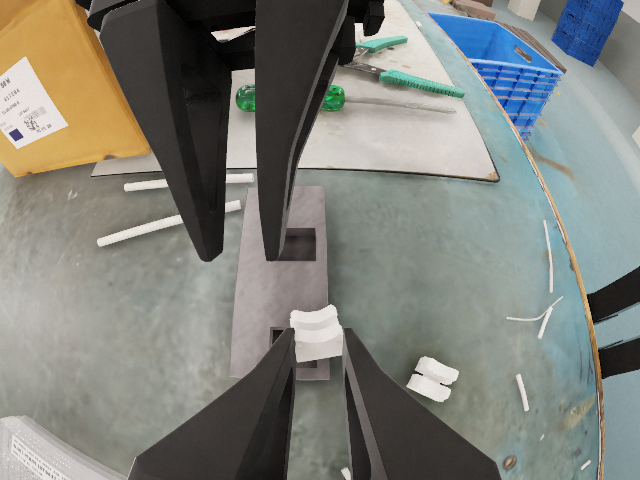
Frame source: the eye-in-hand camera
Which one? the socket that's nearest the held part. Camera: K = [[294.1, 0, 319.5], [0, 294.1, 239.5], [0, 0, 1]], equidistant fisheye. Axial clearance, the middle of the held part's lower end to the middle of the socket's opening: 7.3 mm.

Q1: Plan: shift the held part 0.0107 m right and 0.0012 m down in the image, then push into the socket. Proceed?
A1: Not yet. That move goes the wrong way. Swing the held part's top 27 deg down in the image, pivoting on its lower end. Turn it 10 deg clockwise, as seen from its top. Shift the held part 0.0107 m left and 0.0012 m down in the image. Then guide it straight in.
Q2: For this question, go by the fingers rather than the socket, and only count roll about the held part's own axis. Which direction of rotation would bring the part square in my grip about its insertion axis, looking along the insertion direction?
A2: Clockwise
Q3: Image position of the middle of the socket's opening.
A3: (292, 347)
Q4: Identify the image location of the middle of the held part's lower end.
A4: (316, 342)
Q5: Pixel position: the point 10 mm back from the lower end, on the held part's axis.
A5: (316, 328)
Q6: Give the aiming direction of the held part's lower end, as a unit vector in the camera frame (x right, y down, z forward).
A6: [0.02, 0.82, 0.57]
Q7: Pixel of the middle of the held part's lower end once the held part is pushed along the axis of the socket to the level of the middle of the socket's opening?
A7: (317, 344)
